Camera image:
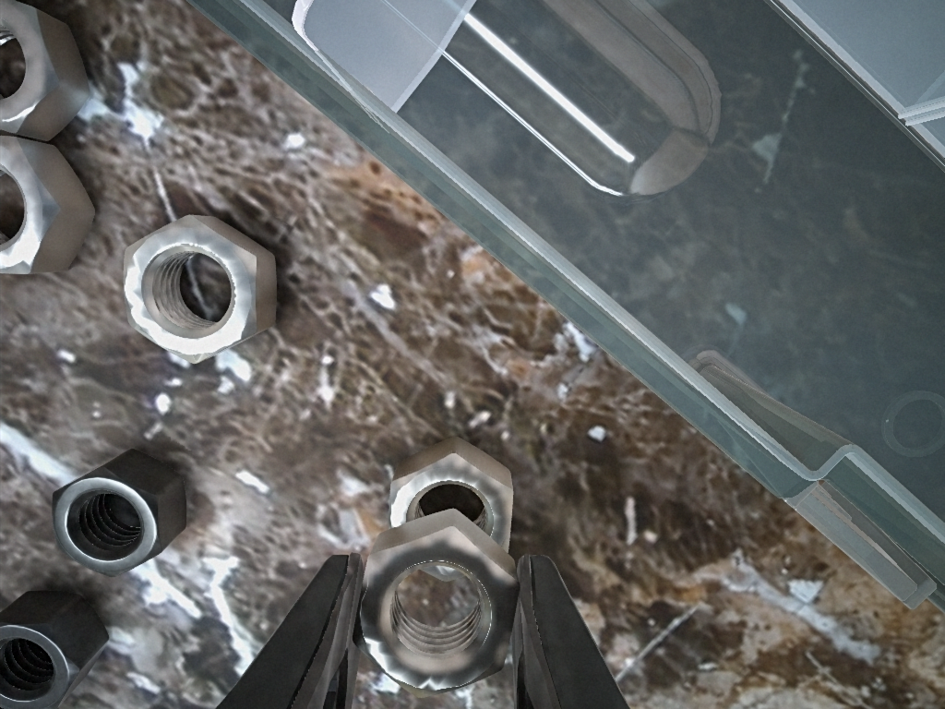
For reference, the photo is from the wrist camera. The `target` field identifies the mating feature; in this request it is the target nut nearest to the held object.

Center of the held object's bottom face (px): (439, 583)
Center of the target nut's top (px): (449, 521)
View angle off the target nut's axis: 27°
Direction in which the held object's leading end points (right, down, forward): [-0.02, -0.02, 1.00]
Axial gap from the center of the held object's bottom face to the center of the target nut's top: 1.36 cm
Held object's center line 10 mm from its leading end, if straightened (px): (435, 619)
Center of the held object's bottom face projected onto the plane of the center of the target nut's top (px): (443, 543)

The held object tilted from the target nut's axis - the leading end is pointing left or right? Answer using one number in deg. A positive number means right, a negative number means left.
0

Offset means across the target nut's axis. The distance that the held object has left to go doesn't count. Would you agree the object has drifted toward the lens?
No

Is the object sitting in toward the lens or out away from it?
out

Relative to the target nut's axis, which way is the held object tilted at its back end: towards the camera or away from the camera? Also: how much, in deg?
10° towards
